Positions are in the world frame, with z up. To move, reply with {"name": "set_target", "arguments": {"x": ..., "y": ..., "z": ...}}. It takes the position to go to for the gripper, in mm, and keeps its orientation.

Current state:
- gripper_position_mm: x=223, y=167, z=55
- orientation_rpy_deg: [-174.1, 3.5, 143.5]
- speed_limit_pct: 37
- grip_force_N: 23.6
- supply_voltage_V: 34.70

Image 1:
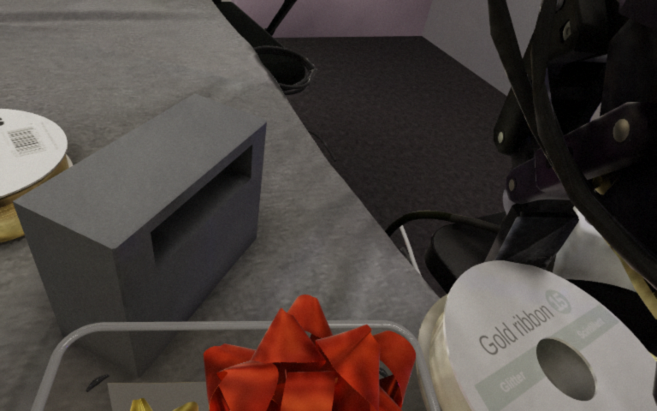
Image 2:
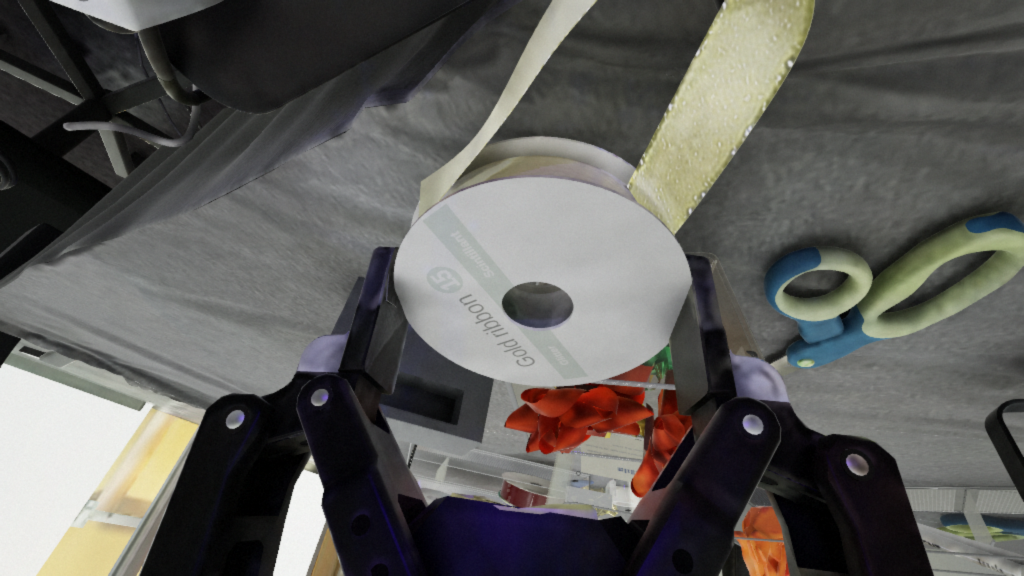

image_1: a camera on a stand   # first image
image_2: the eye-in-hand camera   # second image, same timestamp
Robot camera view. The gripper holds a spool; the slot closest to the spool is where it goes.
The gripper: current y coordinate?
167

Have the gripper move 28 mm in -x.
{"name": "set_target", "arguments": {"x": 195, "y": 167, "z": 55}}
